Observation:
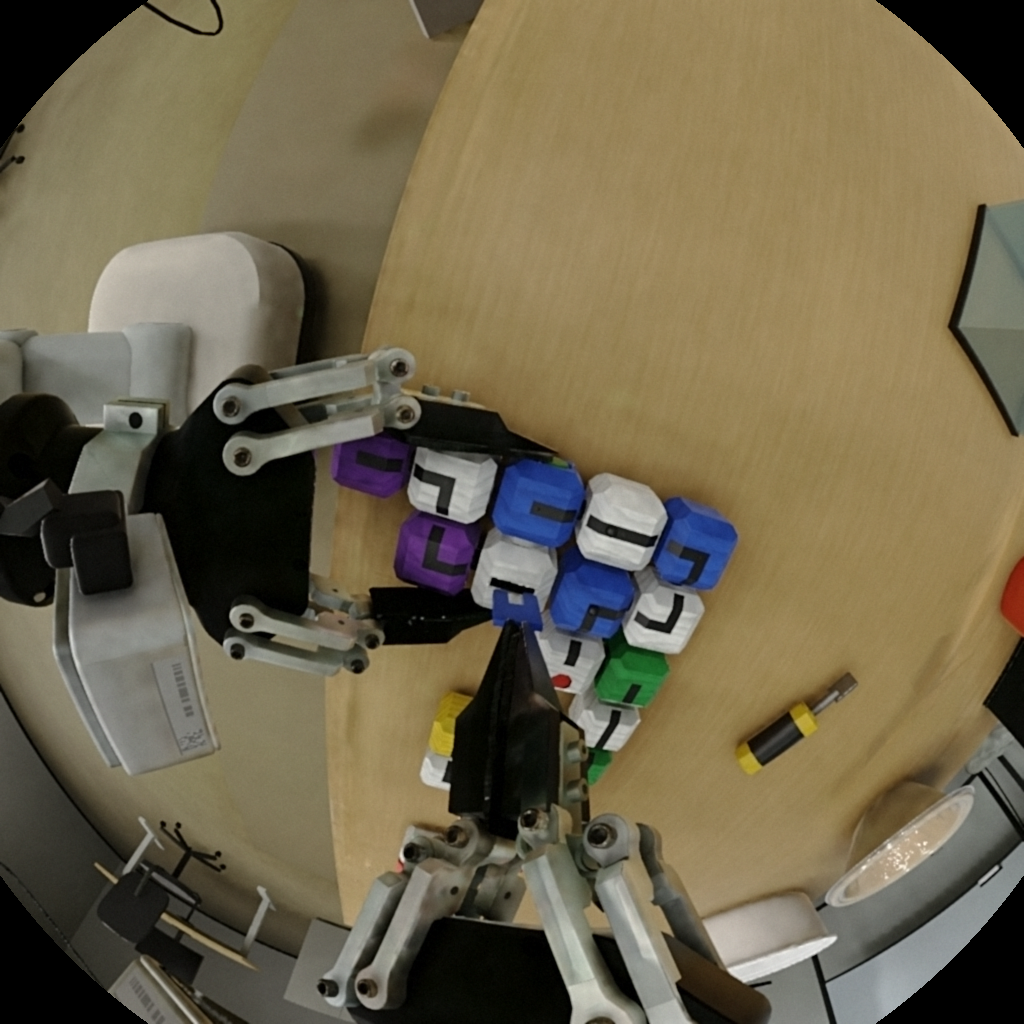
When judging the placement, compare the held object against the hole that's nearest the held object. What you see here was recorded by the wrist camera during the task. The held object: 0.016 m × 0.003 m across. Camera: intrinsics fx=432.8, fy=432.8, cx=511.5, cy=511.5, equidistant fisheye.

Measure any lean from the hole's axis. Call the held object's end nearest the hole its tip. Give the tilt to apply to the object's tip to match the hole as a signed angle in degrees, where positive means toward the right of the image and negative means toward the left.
+7°

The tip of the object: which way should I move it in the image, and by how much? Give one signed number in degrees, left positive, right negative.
-7°

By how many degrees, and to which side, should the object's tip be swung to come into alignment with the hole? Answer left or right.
7 degrees, right

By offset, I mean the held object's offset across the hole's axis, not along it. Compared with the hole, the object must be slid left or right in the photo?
Left

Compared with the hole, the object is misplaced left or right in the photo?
Right

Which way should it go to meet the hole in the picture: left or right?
Left

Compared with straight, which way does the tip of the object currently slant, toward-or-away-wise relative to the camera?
Away from the camera

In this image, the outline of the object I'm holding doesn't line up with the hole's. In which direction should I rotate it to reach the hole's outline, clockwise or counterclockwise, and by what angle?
Clockwise, 5°.

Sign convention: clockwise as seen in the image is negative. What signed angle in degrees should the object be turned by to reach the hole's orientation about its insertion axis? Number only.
-5
